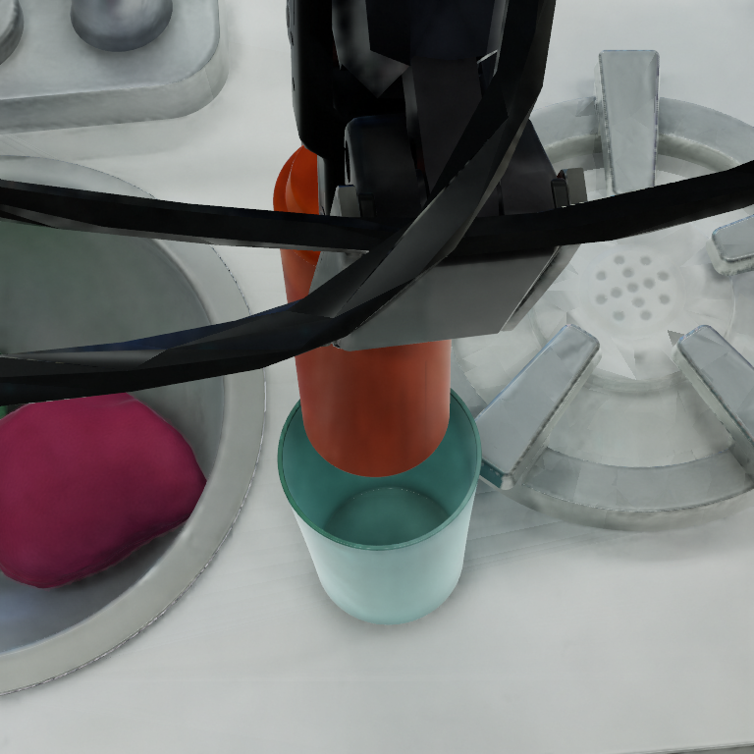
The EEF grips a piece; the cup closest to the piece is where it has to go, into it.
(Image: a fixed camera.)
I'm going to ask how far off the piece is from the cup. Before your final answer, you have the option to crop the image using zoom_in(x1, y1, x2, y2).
zoom_in(160, 150, 630, 620)
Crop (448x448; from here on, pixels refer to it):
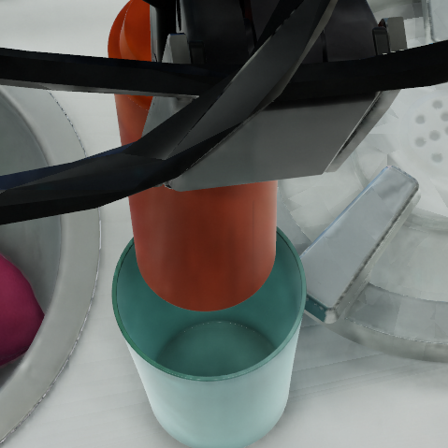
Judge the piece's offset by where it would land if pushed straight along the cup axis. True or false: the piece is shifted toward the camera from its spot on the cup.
False
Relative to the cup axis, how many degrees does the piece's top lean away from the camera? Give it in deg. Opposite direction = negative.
5
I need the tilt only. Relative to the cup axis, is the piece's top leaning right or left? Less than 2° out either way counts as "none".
none
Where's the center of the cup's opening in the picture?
(208, 289)
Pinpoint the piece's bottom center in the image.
(206, 252)
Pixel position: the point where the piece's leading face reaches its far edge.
(200, 193)
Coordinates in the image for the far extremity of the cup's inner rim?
(200, 205)
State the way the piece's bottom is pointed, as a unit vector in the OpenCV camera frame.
[0.03, 0.51, 0.86]
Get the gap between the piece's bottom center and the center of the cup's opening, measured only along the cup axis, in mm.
4.0 mm
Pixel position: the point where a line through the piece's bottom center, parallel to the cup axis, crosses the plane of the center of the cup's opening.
(206, 259)
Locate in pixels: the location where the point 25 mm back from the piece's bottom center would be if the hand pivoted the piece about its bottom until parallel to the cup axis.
(201, 206)
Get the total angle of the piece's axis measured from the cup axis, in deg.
5°
